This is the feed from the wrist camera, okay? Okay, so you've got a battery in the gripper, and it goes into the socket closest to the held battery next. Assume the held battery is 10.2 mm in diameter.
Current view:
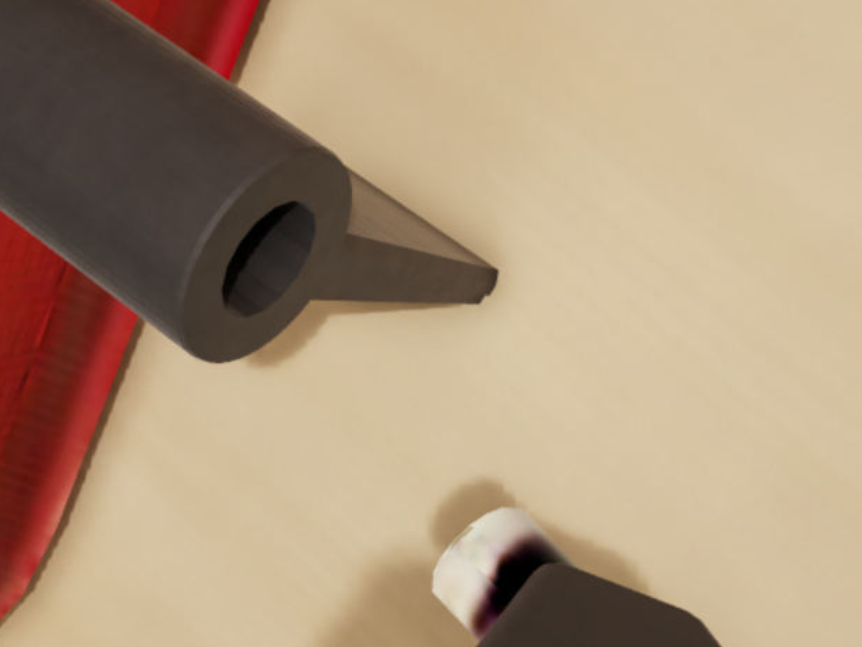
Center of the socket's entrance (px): (269, 260)
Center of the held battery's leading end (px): (467, 541)
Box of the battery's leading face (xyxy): [421, 496, 514, 585]
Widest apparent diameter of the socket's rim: 135 px
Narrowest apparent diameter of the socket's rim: 66 px
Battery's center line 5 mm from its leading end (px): (506, 581)
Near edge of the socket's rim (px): (242, 238)
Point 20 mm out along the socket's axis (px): (434, 379)
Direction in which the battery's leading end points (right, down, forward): [-0.62, -0.68, 0.39]
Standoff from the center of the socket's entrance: 31.4 mm
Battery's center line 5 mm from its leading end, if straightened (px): (512, 575)
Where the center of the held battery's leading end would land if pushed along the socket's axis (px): (208, 345)
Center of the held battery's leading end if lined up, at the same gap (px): (534, 451)
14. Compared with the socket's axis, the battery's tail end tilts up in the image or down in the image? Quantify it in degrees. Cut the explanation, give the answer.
8 degrees down
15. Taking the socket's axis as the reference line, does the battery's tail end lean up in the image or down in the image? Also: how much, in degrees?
8 degrees down
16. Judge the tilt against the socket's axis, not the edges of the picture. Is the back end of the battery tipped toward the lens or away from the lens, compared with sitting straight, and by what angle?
Toward the lens, 3°
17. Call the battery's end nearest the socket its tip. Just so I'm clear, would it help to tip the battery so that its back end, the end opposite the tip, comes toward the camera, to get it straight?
No
